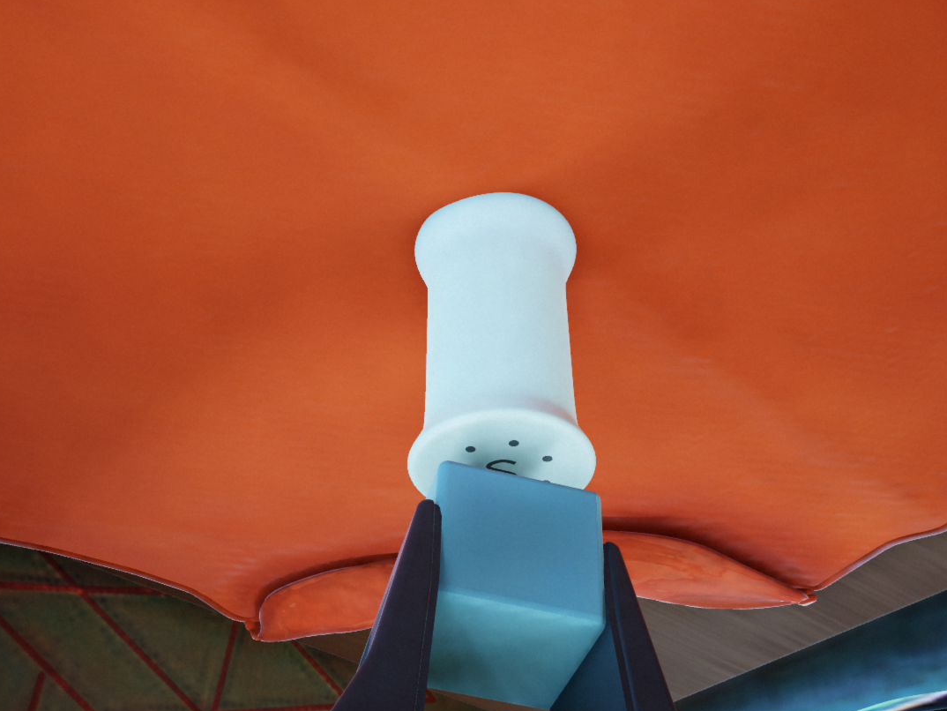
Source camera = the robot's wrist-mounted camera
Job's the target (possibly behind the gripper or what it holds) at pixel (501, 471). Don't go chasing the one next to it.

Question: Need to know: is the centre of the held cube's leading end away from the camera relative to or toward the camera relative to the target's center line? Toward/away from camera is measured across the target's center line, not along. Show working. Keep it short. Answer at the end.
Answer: Leading end at [499, 521], target at [501, 471]
Gap along the axis ≈ 10.2 mm
Pushed straight on, it lands at [498, 464]
Its miss has a component of 7.5 px toward the camera
Scale that way ≈ 3.64 px/mm
Offset = 7.5 / 3.64 = 2.1 mm
Final answer: toward
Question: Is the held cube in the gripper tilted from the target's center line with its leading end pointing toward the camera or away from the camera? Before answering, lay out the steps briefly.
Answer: Leading end at [499, 521]
20 mm back along its center line: [496, 638]
If it were straight, that would be at [502, 647]
The difference has a component of 8.3 px toward the camera
At about 3.27 px/mm, that's 8.3 / 3.27 = 2.5 mm
Its back end leans asin(2.5 / 20) = 7° that way, so its leading end points away from the camera
Final answer: away
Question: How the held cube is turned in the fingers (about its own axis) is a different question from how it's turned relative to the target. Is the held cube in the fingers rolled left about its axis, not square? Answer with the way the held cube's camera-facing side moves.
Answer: yes
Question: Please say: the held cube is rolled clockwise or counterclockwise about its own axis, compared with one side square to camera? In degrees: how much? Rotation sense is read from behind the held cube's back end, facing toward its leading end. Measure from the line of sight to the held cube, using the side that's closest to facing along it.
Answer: clockwise, 15 degrees
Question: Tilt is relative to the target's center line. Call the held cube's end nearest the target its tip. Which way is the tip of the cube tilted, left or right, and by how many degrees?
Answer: Right, 2 degrees
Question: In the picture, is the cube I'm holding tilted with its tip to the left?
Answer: No
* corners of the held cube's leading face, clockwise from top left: [440, 454], [603, 489], [552, 581], [403, 551]
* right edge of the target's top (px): [596, 469]
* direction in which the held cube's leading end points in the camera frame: [0.05, -0.68, 0.73]
